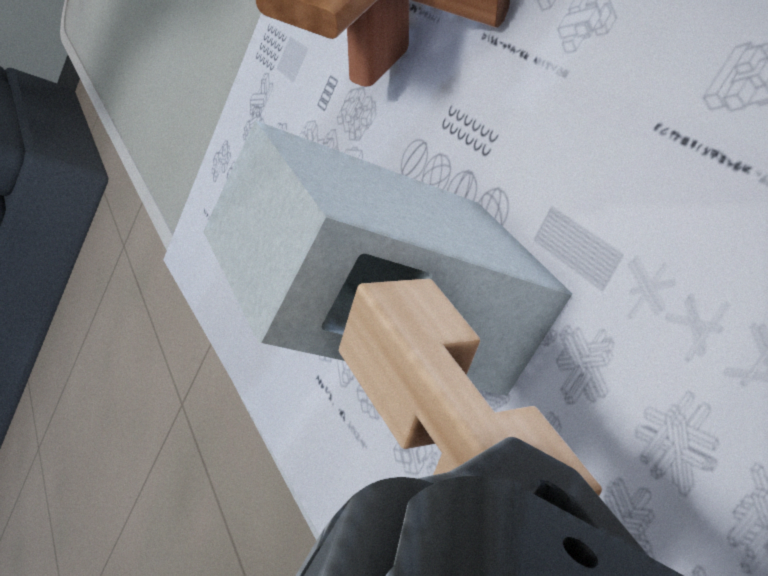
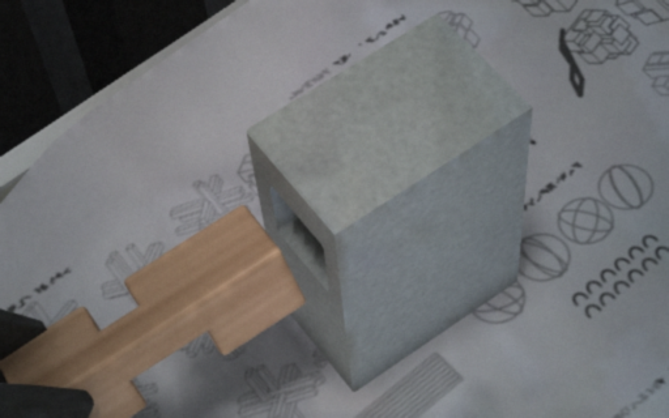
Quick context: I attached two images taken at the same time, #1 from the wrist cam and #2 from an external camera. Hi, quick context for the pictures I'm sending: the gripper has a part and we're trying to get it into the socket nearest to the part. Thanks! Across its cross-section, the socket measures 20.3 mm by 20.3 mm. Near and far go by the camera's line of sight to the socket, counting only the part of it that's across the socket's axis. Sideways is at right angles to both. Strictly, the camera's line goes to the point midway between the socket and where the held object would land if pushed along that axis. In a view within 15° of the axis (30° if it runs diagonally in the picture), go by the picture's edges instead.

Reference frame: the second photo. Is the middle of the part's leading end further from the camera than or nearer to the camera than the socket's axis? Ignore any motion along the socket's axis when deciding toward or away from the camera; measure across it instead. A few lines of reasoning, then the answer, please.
The second photo: leading end at (275, 252), socket at (299, 239)
The first photo: leading end at (383, 313), socket at (377, 301)
Let g be the gap along the axis, d the offset away from the second photo's camera, and s the offset downward in the second photo
s ≈ -0.3 mm
In the second photo it looks 5.9 mm out along the axis: 0.97 g + 0.24 d = 5.9
In the first photo it looks 3.0 mm out along the axis: 0.65 g + 0.75 d - 0.04 s = 3.0
Solving: g = 6.5 mm, d = -1.6 mm
So: Nearer

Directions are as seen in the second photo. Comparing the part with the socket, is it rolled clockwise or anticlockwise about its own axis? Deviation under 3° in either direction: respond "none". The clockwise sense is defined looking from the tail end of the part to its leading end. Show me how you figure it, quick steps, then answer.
Across its leading end, its midline runs from (257, 228) to (295, 277)
Matched to the socket, that would run from (254, 222) to (298, 284)
So it's rolled about 16° anticlockwise
So: Anticlockwise

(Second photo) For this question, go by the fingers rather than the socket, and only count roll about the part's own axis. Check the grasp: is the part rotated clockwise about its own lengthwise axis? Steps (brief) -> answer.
Across its leading end, its midline runs from (257, 228) to (295, 277)
Square in the fingers, that would run from (254, 222) to (298, 283)
So it's rolled about 15° anticlockwise
So: No

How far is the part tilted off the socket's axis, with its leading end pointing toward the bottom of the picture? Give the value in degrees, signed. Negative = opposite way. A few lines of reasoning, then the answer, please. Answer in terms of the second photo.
Leading end at (275, 252)
50 mm back along its center line: (77, 379)
If it were straight, that would be at (77, 379)
The difference has a component of 0.1 px toward the top of the picture
At about 4.78 px/mm, that's 0.1 / 4.78 = 0.0 mm
Its tail end leans asin(0.0 / 50) = 0° that way
So: 0

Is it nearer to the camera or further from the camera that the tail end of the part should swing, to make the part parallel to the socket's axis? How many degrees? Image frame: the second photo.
Nearer, 7°
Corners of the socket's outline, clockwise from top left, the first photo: (360, 252), (434, 274), (392, 346), (319, 329)
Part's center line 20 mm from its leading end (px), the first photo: (428, 374)
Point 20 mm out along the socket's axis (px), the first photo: (414, 352)
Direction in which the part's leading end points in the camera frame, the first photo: [-0.45, -0.59, 0.67]
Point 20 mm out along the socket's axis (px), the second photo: (223, 287)
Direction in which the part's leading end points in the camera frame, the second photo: [0.83, -0.53, 0.14]
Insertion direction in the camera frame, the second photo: [0.81, -0.52, 0.27]
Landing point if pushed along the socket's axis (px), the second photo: (300, 236)
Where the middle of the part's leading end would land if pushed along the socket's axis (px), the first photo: (372, 297)
